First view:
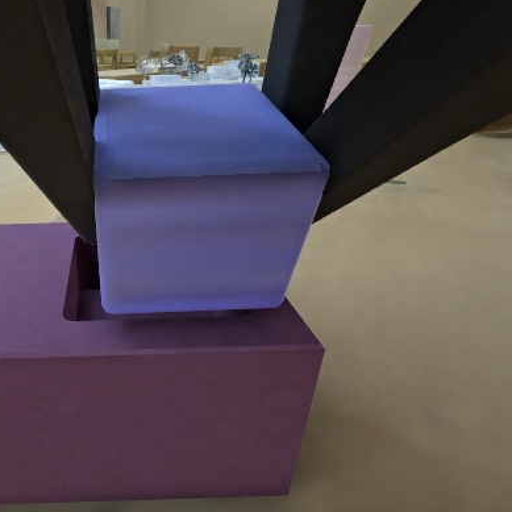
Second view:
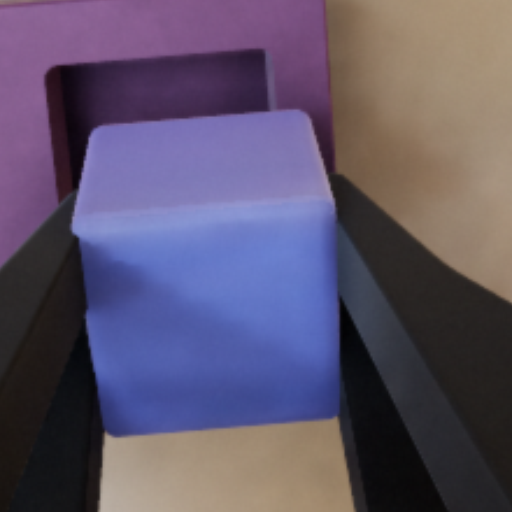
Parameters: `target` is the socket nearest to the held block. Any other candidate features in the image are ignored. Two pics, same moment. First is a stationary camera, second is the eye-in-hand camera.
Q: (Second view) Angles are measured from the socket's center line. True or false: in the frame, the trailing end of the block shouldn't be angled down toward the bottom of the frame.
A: True

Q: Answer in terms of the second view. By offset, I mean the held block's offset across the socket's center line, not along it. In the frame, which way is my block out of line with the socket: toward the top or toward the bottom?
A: bottom

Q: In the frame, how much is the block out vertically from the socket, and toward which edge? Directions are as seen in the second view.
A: 4.2 mm, toward the bottom edge

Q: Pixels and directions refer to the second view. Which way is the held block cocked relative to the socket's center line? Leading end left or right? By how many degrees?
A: 0.5° left
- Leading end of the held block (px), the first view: [177, 251]
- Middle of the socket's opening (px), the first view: [147, 268]
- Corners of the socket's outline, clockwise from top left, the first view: [75, 235], [205, 231], [254, 315], [61, 321]
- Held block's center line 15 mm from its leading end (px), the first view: [184, 182]
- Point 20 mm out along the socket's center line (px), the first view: [149, 172]
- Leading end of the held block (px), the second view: [208, 214]
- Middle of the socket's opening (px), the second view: [168, 174]
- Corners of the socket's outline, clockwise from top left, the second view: [42, 66], [272, 47], [288, 278], [68, 297]
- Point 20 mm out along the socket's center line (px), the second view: [164, 210]
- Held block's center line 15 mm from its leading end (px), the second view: [211, 275]
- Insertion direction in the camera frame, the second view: [-0.03, -0.17, 0.99]
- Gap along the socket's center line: 6.1 mm
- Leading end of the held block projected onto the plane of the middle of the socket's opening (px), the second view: [207, 203]
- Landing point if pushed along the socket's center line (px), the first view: [176, 279]
